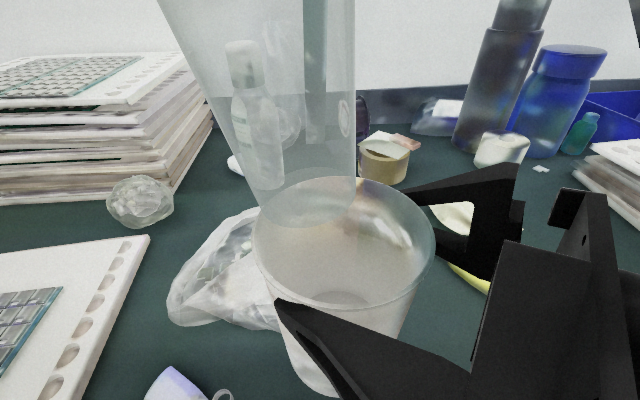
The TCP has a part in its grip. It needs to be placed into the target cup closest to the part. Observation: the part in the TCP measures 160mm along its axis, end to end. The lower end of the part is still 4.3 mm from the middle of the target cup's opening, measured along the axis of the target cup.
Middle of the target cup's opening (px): (341, 225)
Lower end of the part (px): (307, 193)
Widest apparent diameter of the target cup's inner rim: 175 px
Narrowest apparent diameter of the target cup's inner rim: 126 px
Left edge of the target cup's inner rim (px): (256, 227)
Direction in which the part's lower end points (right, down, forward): [0.16, 0.76, 0.63]
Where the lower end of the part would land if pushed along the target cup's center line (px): (308, 199)
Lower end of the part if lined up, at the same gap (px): (341, 218)

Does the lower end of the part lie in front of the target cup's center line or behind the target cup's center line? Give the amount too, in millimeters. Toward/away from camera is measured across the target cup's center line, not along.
Behind, 20.8 mm

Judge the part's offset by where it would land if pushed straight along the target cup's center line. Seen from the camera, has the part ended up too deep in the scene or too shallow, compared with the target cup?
Too deep

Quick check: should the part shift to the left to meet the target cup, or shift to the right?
It should shift to the right.

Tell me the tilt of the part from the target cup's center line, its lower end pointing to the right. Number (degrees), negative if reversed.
7.2

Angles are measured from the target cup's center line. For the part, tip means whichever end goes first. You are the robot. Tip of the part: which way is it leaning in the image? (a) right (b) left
a

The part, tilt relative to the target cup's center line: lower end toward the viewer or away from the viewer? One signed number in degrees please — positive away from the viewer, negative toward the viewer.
0.4
